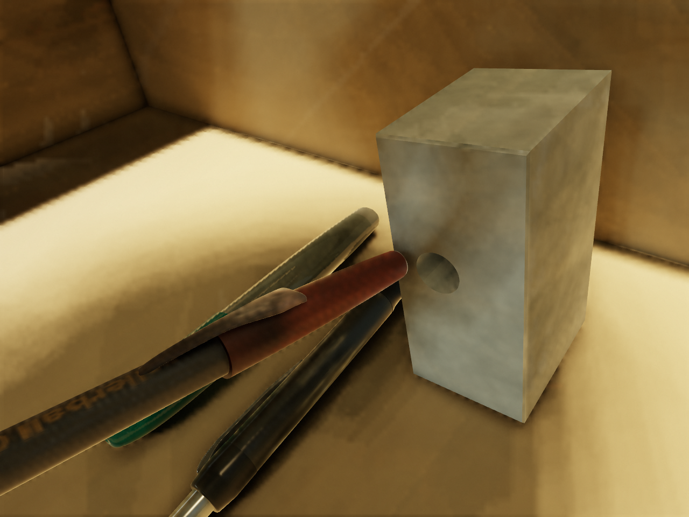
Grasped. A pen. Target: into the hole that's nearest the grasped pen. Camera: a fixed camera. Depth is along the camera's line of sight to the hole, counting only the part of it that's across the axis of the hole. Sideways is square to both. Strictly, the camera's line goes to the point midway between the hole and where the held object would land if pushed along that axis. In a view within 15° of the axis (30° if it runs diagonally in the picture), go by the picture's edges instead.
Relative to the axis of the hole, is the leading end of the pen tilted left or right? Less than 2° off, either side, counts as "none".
right

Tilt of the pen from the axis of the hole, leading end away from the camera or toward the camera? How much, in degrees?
away, 7°
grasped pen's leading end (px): (397, 263)
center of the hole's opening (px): (437, 273)
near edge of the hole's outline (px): (449, 261)
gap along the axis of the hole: 3.9 mm
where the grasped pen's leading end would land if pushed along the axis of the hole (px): (405, 255)
